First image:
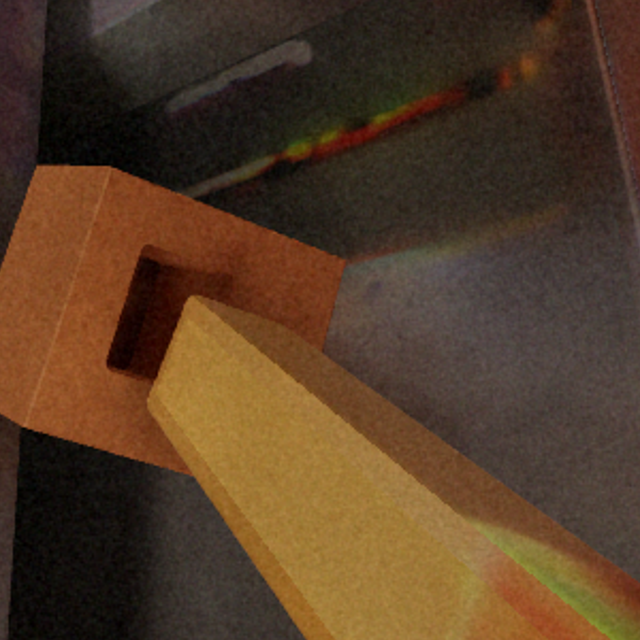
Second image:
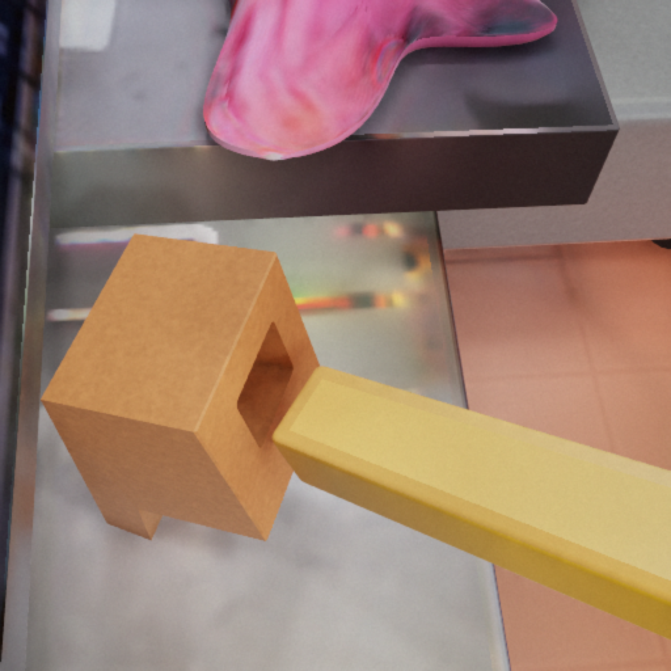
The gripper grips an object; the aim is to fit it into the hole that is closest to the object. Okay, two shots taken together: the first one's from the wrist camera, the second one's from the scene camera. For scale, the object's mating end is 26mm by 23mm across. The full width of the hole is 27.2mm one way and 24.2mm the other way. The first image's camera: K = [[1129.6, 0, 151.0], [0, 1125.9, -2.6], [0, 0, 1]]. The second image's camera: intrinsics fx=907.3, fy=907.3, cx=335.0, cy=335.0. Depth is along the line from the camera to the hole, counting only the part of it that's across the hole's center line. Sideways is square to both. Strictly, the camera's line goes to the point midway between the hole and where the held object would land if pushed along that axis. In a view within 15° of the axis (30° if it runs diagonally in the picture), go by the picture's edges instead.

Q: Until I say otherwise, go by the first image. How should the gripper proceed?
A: Tilt the object's rear end 11.5° up in the image and 7.8° farther from the camera, pivoting on its leading end. Shift the object 6.0 mm up in the image and 5.4 mm closer to the camera. Then guide it straight in.
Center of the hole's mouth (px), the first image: [171, 321]
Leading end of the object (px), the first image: [214, 364]
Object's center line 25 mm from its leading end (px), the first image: [258, 409]
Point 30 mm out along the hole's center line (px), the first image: [245, 340]
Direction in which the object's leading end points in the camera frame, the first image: [-0.27, -0.01, 0.96]
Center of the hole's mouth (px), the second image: [266, 385]
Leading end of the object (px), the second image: [306, 422]
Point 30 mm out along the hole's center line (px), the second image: [371, 405]
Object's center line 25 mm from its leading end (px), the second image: [385, 451]
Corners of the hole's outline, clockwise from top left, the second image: [272, 318], [294, 368], [260, 450], [235, 405]
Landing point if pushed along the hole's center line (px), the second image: [264, 414]
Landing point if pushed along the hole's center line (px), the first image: [185, 355]

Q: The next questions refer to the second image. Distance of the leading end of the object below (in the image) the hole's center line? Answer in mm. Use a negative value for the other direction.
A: 7.8

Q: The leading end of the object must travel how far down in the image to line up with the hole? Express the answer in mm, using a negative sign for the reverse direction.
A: -7.8
